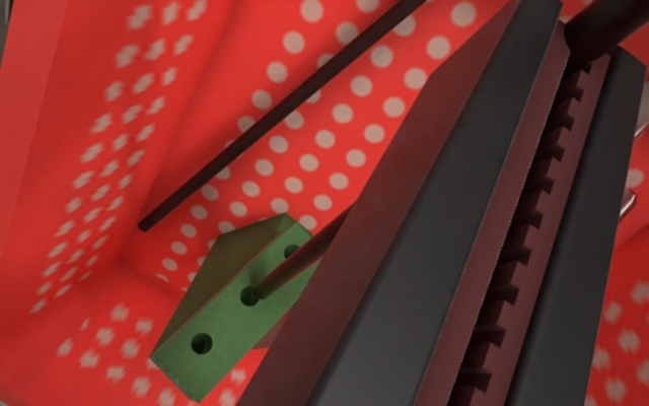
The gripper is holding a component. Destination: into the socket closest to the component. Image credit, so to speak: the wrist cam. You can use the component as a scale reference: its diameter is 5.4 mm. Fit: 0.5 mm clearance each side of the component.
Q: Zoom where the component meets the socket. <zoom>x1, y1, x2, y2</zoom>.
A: <zoom>210, 250, 320, 360</zoom>
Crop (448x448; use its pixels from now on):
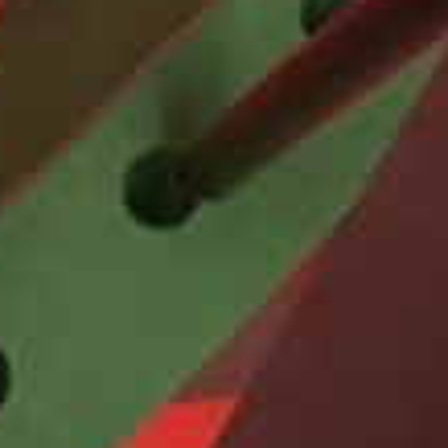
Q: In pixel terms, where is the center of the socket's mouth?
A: (162, 188)
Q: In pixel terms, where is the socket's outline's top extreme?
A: (163, 147)
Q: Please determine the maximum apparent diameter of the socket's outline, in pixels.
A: 82 px
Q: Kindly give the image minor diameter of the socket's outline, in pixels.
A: 79 px
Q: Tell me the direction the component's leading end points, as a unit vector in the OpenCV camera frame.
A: [-0.38, 0.36, 0.85]
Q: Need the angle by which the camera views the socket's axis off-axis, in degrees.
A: 14°
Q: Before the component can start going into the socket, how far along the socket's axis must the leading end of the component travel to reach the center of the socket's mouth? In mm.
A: Unclear from nearly end-on: roughly 0 to 6 mm. A side view would settle it.
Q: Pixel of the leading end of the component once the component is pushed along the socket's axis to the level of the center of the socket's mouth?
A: (198, 173)
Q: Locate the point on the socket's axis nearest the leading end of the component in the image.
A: (170, 183)
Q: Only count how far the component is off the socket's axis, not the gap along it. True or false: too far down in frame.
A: False
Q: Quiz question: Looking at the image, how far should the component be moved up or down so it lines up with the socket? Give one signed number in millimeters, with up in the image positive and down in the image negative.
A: -1.3 mm
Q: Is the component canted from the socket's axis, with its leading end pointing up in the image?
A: no
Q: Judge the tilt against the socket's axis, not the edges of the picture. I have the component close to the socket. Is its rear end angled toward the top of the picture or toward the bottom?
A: Top
